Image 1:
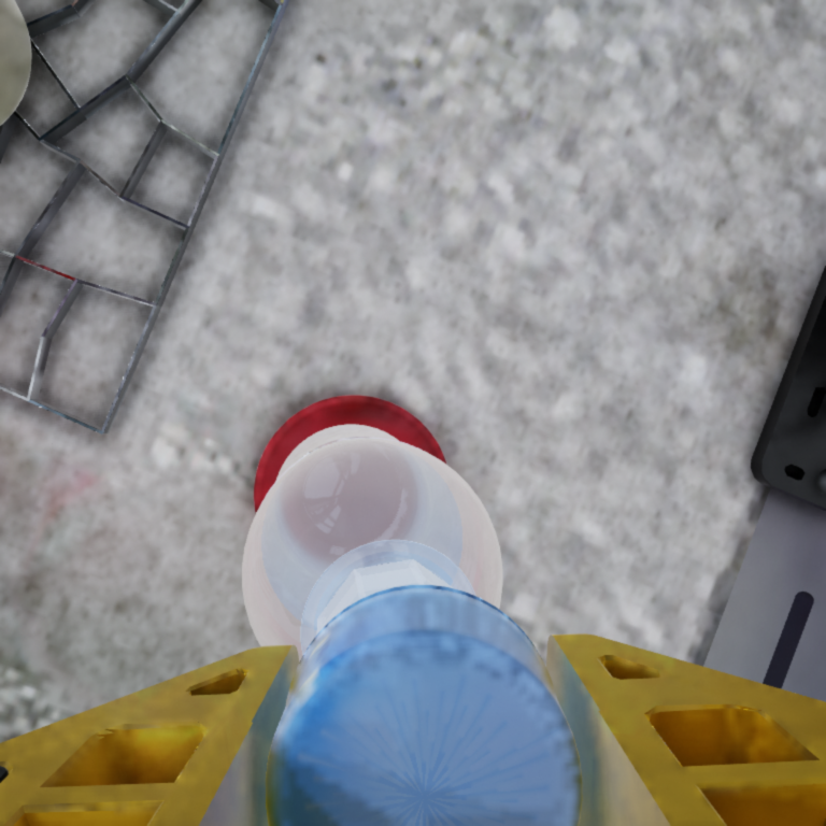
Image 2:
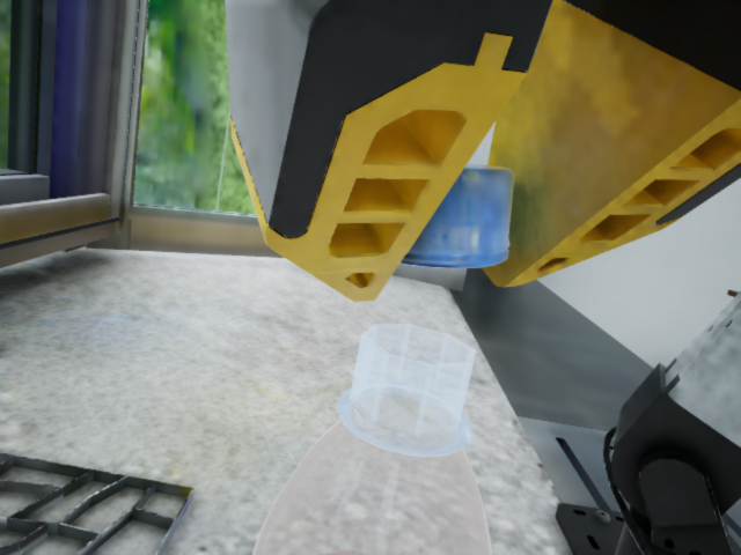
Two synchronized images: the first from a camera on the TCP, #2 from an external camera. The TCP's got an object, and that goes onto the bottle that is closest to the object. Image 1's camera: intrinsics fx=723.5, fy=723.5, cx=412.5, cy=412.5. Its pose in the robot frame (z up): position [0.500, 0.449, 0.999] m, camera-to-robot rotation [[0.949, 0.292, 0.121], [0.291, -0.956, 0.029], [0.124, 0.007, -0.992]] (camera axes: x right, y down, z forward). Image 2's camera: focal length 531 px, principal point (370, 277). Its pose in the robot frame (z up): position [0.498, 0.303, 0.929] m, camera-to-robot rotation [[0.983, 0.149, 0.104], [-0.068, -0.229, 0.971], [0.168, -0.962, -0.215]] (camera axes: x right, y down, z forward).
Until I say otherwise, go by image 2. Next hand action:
Tilt the object's tail end 6° right and 3° away from the camera, pivoting on its leading end. Shift the object 1.1 mm right and 1.5 mm towards the camera. Then guide it straight on.
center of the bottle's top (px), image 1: (404, 669)
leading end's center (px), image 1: (421, 715)
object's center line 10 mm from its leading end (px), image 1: (422, 753)
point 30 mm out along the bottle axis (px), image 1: (435, 768)
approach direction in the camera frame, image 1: [-0.12, -0.01, 0.99]
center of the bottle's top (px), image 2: (419, 343)
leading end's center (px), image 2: (432, 251)
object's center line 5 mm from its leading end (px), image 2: (434, 229)
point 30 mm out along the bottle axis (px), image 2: (446, 211)
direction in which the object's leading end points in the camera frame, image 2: [-0.05, 0.97, 0.25]
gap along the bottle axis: 20.8 mm
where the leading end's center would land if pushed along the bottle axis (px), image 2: (415, 340)
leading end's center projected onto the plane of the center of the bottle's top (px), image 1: (402, 656)

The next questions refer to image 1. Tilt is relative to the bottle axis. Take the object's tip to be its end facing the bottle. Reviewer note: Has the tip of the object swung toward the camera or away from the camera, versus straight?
The tip has swung 3° away from the camera.
